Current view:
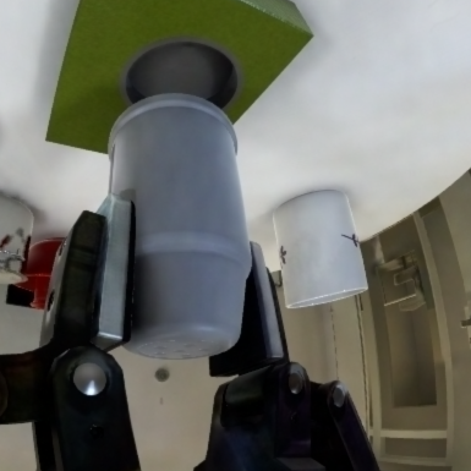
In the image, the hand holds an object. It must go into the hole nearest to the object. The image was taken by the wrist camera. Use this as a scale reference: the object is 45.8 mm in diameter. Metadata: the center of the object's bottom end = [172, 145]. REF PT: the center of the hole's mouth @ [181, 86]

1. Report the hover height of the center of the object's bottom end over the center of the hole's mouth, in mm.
30.3
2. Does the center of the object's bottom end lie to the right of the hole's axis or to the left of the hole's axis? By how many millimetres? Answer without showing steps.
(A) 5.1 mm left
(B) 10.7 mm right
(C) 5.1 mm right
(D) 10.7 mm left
A
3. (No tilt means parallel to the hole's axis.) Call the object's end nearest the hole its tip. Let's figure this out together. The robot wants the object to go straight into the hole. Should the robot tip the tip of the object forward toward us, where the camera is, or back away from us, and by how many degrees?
Forward toward us, 14 degrees.
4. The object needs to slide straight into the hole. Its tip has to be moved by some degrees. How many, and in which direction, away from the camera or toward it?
14 degrees, toward the camera.
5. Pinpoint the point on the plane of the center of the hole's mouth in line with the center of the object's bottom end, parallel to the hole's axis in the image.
[169, 86]
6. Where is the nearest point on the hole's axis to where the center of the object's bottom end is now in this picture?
[186, 145]
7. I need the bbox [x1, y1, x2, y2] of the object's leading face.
[109, 91, 235, 188]
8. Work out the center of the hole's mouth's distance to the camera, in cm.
13.7 cm
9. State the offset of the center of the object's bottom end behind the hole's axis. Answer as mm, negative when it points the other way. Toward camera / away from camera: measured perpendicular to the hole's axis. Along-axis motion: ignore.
-0.6
